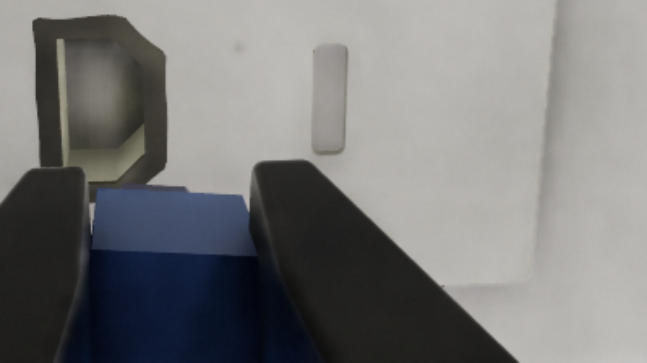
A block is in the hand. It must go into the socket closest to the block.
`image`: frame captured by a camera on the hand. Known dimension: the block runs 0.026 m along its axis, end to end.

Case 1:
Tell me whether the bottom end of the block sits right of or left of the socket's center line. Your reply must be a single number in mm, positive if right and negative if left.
+6.5
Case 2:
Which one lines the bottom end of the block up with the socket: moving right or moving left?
left
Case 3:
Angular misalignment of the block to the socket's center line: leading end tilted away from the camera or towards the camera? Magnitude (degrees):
9 degrees away
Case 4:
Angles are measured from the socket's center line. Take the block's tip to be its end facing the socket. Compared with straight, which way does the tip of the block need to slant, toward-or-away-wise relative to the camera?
Toward the camera
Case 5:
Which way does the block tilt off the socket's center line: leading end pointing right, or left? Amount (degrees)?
0 degrees
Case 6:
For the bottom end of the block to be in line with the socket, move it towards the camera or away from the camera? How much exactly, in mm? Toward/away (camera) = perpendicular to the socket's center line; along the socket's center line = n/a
3.9 mm towards
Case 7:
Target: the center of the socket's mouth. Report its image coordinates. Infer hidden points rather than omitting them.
[101, 112]
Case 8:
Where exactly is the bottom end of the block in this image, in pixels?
[158, 272]
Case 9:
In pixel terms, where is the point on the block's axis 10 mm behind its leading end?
[162, 312]
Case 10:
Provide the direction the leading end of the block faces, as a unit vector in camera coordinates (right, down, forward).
[-0.09, -0.16, 0.98]
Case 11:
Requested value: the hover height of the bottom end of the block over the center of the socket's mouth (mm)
32.1
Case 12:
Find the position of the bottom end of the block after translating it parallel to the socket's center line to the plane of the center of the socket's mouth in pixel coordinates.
[155, 144]
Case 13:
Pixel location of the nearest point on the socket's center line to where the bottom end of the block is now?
[88, 232]
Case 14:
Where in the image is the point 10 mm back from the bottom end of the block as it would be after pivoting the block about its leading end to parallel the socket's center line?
[160, 329]
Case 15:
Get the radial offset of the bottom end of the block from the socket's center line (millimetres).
7.6
